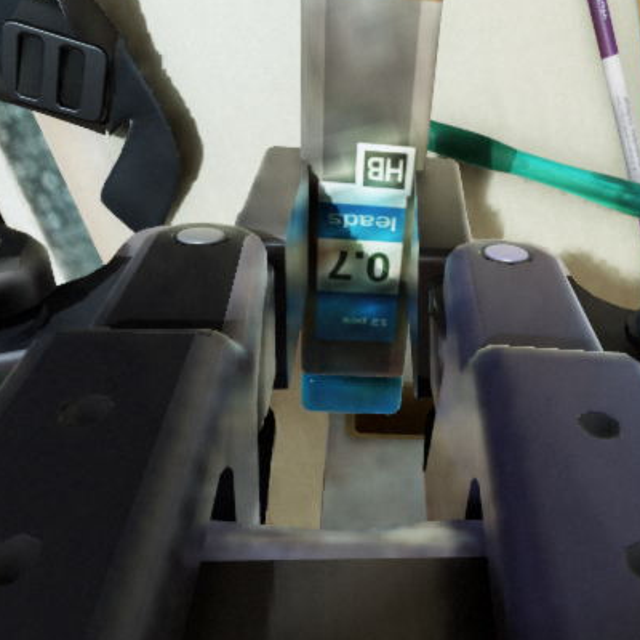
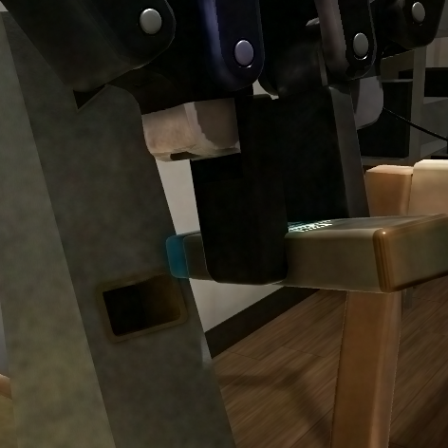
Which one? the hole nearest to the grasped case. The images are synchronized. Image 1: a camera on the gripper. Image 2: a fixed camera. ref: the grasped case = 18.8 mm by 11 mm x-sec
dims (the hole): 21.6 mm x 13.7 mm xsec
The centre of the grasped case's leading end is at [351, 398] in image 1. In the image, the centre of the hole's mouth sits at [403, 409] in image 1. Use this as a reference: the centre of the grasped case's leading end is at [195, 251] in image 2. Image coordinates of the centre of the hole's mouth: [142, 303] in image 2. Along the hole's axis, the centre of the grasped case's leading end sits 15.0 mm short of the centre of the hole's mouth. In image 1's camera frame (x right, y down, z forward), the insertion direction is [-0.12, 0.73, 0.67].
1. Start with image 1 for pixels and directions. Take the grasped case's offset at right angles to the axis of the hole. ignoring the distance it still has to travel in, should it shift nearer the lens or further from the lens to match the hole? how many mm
further from the lens, 10.6 mm

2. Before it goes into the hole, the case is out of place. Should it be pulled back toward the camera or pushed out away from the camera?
Pushed out

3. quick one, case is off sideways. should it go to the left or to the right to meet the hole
to the right

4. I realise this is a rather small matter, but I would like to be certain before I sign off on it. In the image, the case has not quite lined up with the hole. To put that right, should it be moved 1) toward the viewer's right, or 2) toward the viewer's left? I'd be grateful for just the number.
1

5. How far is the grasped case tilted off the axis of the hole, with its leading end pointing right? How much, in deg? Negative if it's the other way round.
1

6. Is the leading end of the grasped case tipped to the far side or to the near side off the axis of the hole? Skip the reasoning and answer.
near side

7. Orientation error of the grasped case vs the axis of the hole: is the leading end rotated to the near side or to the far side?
near side
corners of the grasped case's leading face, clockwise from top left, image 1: [305, 380], [397, 383], [399, 418], [300, 415]
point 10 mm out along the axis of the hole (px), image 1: [407, 380]
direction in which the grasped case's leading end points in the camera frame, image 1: [-0.10, 0.85, 0.51]
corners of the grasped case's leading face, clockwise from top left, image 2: [162, 237], [220, 224], [227, 263], [169, 278]
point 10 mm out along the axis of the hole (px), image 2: [158, 299]
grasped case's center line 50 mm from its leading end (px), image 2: [327, 251]
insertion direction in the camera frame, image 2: [-0.41, 0.20, 0.89]
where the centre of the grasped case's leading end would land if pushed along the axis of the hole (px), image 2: [170, 261]
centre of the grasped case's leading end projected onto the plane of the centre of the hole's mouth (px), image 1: [348, 443]

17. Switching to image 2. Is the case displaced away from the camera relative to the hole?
Yes

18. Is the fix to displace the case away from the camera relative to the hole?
No
